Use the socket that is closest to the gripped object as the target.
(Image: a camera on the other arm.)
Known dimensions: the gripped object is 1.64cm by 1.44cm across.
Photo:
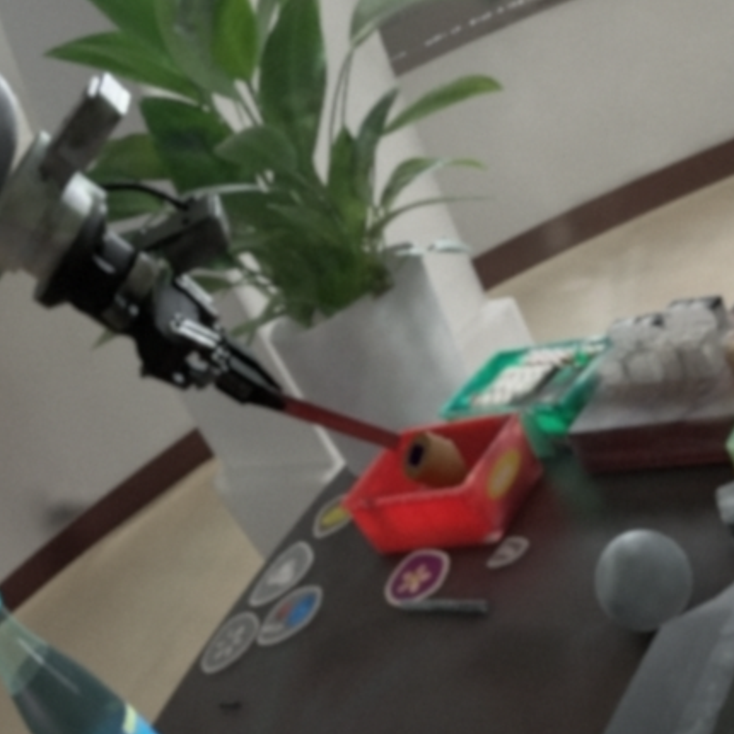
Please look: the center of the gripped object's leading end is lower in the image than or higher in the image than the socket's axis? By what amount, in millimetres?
Higher, 4.0 mm
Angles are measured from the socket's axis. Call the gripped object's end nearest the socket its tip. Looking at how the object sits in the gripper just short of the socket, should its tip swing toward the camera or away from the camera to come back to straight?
Its tip should swing 4° away from the camera.
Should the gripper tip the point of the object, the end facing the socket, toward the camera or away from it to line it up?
Away from it
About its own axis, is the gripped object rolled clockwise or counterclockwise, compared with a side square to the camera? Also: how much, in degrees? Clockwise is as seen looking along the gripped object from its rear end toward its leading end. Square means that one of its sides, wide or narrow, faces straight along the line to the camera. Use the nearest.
Can't tell exactly from this view: probably between 21° clockwise and 15° counterclockwise. A closer look or another angle would help.
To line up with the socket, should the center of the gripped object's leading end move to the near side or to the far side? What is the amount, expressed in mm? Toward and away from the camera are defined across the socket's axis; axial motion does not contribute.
Hard to tell from this view: somewhere between 13.0 mm to the near side and 1.0 mm to the near side. I'd look again from closer, or from another side.
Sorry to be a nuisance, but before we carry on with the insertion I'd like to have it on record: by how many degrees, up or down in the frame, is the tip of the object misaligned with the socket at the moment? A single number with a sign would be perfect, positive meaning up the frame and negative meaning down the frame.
+3°
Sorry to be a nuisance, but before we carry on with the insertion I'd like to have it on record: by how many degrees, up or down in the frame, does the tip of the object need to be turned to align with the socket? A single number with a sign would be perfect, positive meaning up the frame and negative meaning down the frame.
-3°
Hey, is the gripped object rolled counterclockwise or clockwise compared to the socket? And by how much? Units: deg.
Unclear from this view: somewhere between 29° clockwise and 8° counterclockwise. I'd look again from closer, or from another side.
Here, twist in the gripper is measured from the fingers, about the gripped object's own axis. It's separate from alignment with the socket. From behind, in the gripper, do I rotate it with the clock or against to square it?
with
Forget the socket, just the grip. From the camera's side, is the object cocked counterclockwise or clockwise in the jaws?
counterclockwise
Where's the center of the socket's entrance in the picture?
[416, 455]
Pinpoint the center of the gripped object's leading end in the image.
[396, 441]
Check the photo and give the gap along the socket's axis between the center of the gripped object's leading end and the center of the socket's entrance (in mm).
19.9 mm
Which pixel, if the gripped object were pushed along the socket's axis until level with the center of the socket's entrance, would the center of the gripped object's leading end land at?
[415, 449]
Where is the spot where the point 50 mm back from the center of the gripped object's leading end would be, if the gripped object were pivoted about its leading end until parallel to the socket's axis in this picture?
[344, 420]
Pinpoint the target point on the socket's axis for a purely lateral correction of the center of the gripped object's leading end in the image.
[396, 447]
